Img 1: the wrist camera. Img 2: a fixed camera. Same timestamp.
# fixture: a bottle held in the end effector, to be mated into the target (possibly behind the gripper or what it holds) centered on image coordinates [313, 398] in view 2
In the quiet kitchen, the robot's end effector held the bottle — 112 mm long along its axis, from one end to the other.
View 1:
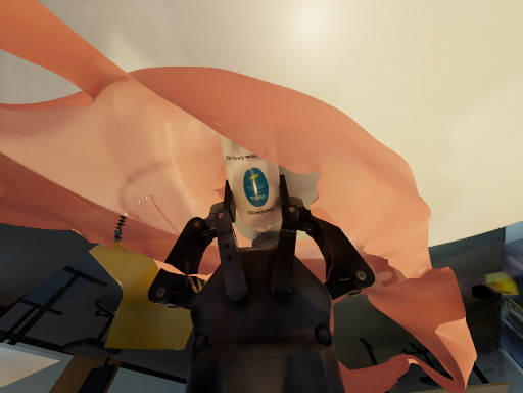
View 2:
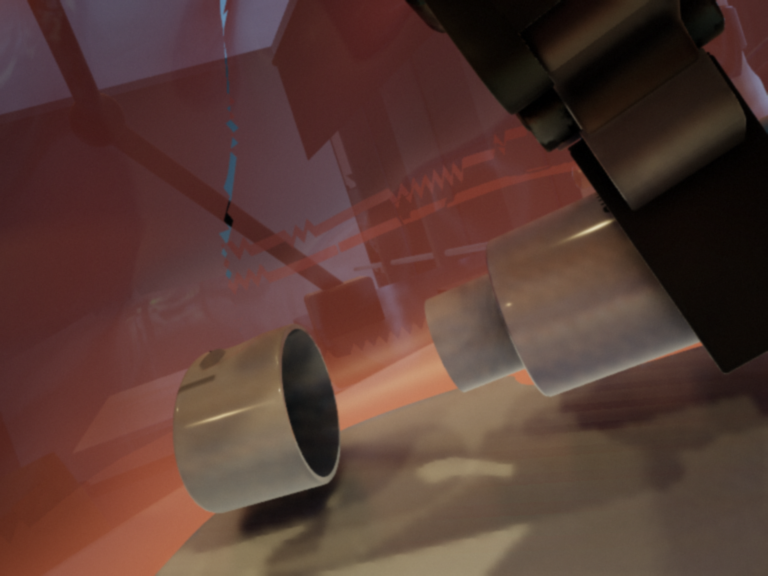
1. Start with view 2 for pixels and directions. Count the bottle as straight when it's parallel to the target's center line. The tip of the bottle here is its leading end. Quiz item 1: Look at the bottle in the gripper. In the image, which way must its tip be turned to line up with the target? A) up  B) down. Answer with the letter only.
A
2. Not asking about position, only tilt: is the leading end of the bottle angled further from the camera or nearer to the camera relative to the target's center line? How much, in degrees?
10 degrees further
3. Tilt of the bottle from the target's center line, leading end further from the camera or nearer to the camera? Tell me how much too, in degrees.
10 degrees further
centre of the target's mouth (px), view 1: (268, 239)
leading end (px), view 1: (262, 225)
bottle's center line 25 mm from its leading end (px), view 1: (259, 210)
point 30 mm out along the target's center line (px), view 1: (261, 222)
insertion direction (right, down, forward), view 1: [0.29, 0.80, 0.52]
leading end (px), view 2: (446, 345)
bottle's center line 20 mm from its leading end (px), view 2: (550, 302)
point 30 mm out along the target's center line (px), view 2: (469, 349)
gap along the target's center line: 26 mm
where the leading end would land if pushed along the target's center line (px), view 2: (309, 387)
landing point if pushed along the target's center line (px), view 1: (268, 241)
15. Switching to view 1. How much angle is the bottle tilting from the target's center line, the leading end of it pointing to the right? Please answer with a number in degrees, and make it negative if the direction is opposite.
-8
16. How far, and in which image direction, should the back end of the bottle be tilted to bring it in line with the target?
8° to the left
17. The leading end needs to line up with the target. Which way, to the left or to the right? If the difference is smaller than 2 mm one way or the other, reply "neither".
neither
